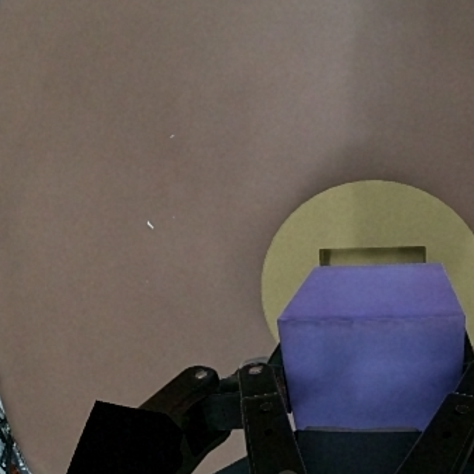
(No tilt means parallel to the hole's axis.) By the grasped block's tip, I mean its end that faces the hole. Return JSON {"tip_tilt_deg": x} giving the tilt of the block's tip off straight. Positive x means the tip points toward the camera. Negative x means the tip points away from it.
{"tip_tilt_deg": 3}
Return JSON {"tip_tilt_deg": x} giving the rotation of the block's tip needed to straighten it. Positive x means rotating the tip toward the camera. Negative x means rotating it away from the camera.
{"tip_tilt_deg": -3}
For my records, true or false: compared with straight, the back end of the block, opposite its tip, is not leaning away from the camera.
False
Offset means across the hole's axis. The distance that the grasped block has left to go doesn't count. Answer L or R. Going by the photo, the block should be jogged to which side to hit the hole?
L
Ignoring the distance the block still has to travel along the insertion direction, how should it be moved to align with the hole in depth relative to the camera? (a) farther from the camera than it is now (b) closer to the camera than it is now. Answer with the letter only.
a
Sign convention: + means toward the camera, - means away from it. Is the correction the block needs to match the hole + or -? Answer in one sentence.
The correction is -.
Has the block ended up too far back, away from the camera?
No
